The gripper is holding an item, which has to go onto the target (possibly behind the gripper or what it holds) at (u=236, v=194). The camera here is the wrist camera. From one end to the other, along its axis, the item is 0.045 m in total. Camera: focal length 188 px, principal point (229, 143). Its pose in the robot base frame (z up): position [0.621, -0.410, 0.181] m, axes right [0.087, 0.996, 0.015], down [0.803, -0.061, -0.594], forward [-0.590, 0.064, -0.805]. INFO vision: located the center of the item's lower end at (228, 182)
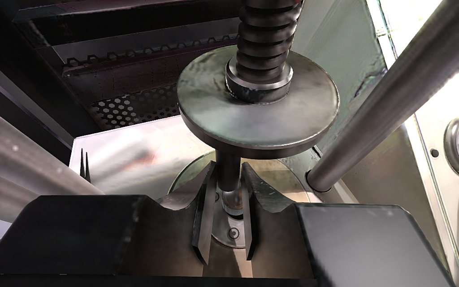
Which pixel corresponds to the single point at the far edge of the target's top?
(237, 180)

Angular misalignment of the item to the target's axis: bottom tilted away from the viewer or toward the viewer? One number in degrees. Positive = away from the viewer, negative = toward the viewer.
-10

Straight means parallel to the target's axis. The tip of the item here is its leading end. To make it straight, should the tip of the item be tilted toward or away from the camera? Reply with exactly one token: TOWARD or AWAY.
AWAY

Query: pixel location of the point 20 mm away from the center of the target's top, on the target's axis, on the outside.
(237, 183)

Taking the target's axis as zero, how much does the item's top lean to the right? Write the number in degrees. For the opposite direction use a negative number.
-1

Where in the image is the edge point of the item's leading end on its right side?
(238, 183)

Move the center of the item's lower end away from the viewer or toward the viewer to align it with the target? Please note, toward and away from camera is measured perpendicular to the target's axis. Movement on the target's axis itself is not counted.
toward

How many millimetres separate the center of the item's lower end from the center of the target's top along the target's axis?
4.3 mm

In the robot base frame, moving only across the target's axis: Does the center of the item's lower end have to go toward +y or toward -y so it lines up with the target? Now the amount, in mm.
+y, 6.2 mm

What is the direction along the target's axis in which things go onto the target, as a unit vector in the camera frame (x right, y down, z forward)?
[-0.02, 0.59, 0.80]

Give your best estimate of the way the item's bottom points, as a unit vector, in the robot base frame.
[0.18, -0.01, -0.98]

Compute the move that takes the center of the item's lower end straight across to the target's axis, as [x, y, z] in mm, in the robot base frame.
[8.5, 6.2, 0.0]

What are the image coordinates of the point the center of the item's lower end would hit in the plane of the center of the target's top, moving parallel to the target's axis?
(227, 185)

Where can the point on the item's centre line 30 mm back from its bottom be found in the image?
(228, 158)

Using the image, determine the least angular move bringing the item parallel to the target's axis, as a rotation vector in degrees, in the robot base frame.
[1, 10, 0]

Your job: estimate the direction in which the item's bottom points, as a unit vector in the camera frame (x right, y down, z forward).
[-0.01, 0.73, 0.68]

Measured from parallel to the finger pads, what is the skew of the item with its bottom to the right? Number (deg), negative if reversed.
0

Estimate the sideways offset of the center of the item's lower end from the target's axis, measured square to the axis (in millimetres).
10.5 mm
